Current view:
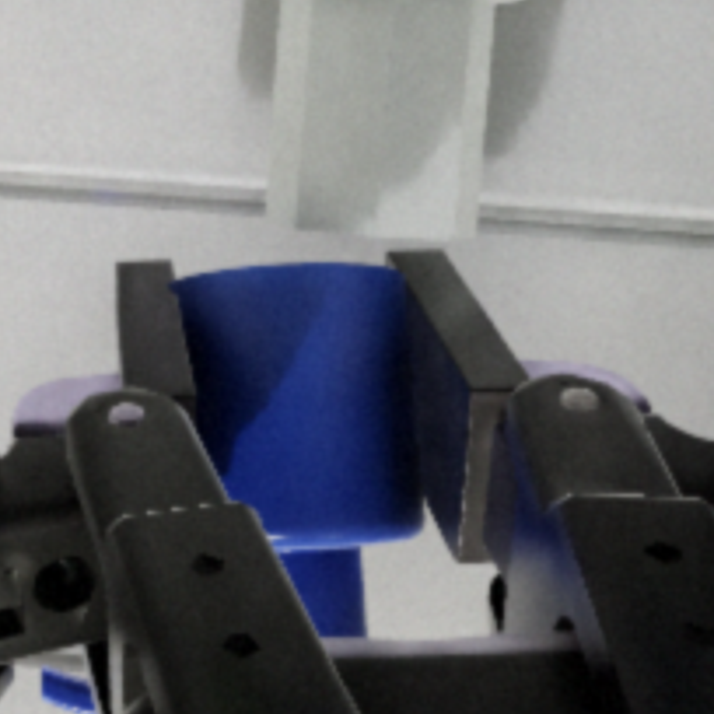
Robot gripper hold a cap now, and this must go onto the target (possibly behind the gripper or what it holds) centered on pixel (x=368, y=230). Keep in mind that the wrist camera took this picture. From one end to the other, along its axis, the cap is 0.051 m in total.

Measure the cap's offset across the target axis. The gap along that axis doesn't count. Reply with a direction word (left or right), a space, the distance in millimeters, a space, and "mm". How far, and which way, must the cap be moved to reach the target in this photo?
right 10.0 mm
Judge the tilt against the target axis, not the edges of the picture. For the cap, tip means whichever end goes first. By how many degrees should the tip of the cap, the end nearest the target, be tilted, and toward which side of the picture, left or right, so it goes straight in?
9° to the right
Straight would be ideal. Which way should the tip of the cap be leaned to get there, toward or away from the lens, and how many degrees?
Toward the lens, 14°
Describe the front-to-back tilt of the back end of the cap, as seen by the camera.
Leaning toward the camera
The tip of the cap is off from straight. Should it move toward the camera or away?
toward
